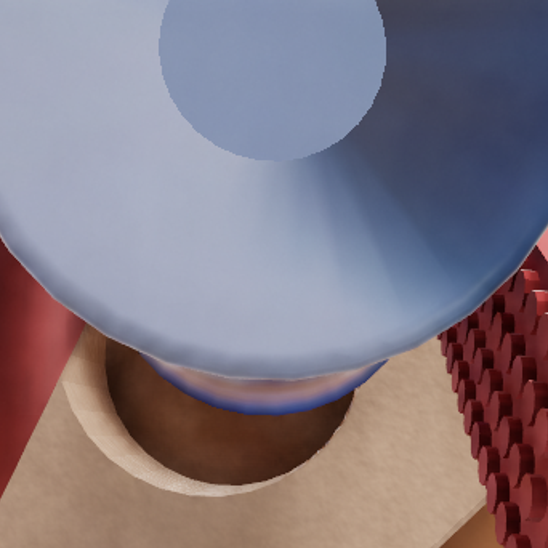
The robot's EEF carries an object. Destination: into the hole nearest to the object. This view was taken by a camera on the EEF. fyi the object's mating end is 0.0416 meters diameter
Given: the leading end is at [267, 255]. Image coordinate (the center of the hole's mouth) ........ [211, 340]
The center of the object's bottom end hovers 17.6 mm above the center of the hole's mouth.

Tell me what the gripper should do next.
Tilt the object's back end 4° to the left and 2° toward the top of the picture, pivoting on its leading end. Move the object 0.94 cm to the left and 0.93 cm toward the bottom of the picture. Then guide it straight in.
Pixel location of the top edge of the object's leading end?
[267, 94]
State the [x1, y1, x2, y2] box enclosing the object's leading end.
[106, 96, 425, 414]
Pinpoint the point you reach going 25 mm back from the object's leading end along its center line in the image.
[268, 218]
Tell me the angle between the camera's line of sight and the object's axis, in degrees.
9°
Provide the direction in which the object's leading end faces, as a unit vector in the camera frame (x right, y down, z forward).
[-0.04, 0.01, 1.00]
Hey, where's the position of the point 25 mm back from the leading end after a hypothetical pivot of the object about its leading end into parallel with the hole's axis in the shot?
[251, 208]
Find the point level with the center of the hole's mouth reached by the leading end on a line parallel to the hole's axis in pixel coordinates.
[274, 278]
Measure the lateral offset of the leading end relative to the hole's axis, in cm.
1.32 cm
